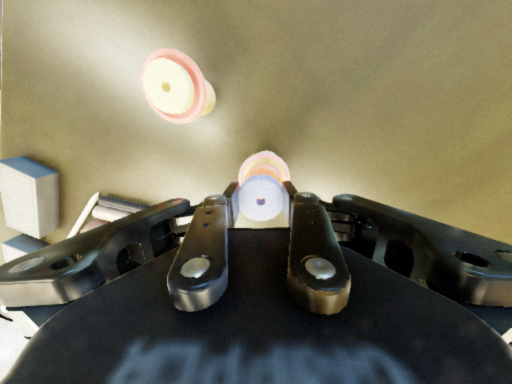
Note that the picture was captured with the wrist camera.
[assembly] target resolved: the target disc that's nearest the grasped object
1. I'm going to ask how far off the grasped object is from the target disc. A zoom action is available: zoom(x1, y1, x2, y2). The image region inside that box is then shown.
zoom(200, 130, 300, 230)
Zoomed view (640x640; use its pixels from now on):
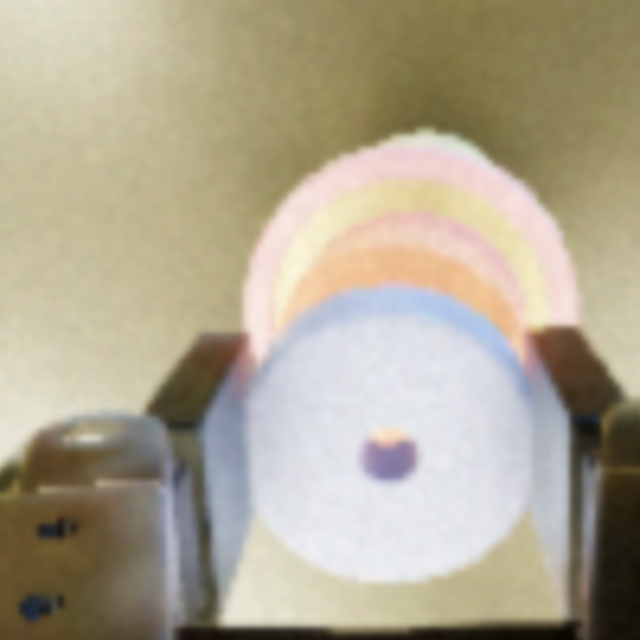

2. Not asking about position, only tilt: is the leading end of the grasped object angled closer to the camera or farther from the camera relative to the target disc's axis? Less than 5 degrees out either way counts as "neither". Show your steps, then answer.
If it were straight, the grasped object would be seen about 26° from end-on
It's seen about 25° from end-on
Its tail end leans 26 - 25 = 1° closer to the camera, so its leading end points farther from the camera
Answer: neither
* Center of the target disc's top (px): (399, 370)
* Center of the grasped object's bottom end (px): (389, 418)
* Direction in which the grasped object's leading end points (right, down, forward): [0.02, -0.40, 0.91]
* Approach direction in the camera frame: [0.09, -0.42, 0.90]
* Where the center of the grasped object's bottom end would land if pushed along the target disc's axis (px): (396, 370)
